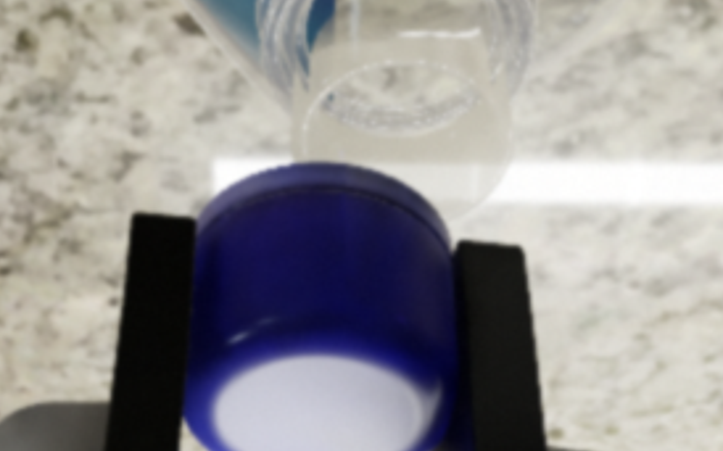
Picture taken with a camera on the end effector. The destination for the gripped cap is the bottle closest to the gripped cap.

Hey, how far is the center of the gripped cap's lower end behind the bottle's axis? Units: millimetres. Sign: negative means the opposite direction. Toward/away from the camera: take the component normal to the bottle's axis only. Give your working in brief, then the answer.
Leading end at [319, 258], bottle at [402, 145]
Gap along the axis ≈ 6.4 mm
Pushed straight on, it lands at [320, 222]
Its miss has a component of 76.1 px away from the viewer
Scale that way ≈ 6.74 px/mm
Offset = 76.1 / 6.74 = 11.3 mm
Answer: 11.3
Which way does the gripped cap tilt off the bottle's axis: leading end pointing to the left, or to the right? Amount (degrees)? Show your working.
Leading end at [319, 258]
20 mm back along its center line: [318, 393]
If it were straight, that would be at [316, 383]
The difference has a component of 1.5 px to the right
At about 9.46 px/mm, that's 1.5 / 9.46 = 0.2 mm
Its tail end leans asin(0.2 / 20) = 1° that way, so its leading end points to the left
Answer: left, 1°
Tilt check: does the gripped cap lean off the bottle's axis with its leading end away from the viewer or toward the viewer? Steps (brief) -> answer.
If it were straight, the gripped cap would be seen about 41° from end-on
It's seen about 46° from end-on
Its tail end leans 46 - 41 = 5° away from the viewer, so its leading end points toward the viewer
Answer: toward
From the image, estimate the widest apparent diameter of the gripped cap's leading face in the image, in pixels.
267 px
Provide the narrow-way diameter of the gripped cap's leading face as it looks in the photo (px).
185 px
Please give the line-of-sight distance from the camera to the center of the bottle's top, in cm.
17.4 cm
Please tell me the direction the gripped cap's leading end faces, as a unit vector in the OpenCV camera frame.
[0.03, -0.71, 0.70]
